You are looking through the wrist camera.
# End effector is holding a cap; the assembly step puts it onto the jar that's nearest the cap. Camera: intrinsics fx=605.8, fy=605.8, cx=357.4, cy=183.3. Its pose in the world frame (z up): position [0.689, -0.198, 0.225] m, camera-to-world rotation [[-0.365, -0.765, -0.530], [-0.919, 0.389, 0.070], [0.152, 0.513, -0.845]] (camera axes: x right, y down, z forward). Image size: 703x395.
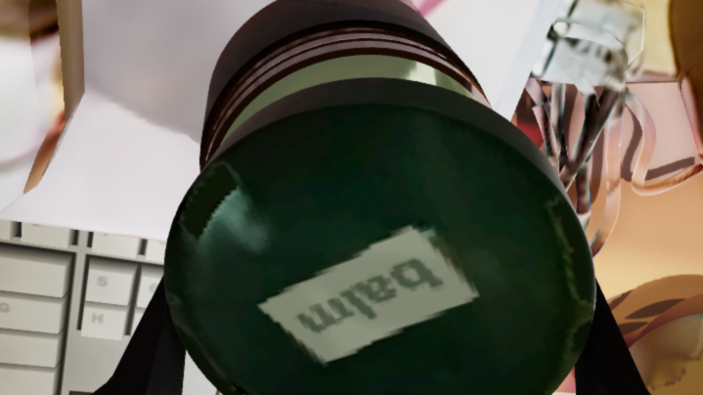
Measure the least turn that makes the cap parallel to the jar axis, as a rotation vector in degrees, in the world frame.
[11, -9, 0]

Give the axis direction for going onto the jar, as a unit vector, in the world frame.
[0.00, 0.00, -1.00]

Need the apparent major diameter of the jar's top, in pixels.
310 px

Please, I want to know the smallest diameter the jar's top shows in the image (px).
259 px

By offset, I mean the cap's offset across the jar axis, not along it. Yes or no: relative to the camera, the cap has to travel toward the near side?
Yes

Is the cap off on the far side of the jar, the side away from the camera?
Yes

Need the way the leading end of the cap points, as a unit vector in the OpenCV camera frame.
[0.09, -0.45, 0.89]

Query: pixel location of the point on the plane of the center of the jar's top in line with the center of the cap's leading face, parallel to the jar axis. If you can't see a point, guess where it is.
(362, 209)

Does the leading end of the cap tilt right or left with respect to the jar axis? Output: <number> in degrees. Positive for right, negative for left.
13

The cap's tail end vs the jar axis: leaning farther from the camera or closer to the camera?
Closer

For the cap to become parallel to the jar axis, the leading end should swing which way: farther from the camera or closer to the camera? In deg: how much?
Closer, 8°

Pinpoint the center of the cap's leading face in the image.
(377, 263)

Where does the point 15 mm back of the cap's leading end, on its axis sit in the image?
(373, 308)

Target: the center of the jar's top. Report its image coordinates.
(360, 197)

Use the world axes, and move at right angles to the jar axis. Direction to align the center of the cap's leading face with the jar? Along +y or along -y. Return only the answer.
-y
